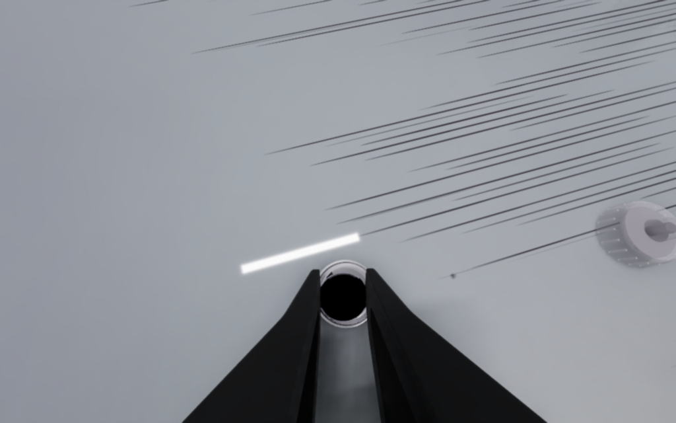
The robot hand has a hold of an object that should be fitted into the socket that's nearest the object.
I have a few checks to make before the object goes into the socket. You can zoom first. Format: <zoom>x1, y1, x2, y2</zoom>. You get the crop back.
<zoom>290, 250, 390, 350</zoom>
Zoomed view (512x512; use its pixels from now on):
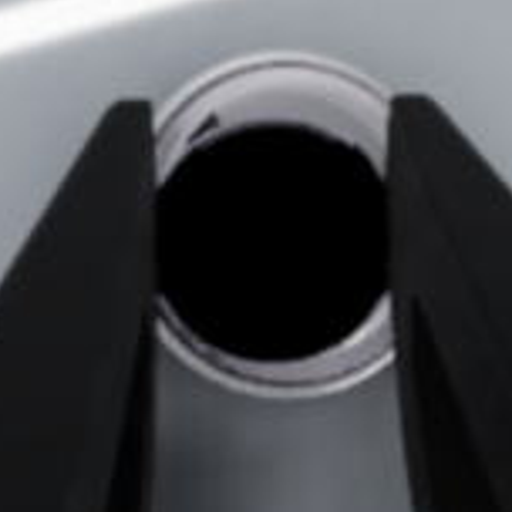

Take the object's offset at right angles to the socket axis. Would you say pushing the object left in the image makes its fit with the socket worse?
Yes

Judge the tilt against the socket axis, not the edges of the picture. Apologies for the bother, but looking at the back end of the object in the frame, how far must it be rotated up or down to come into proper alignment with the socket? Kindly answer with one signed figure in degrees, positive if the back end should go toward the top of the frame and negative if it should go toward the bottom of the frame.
+19°

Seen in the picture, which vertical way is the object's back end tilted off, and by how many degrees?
Down, 19°

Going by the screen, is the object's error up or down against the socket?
The error is down on the screen.

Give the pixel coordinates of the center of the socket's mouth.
(289, 219)

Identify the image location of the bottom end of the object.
(271, 230)

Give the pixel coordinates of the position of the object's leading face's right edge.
(394, 230)

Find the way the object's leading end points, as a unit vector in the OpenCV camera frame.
[-0.02, -0.05, 1.00]

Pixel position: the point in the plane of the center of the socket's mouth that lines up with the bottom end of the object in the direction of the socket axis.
(269, 228)

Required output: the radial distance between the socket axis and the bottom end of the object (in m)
0.002
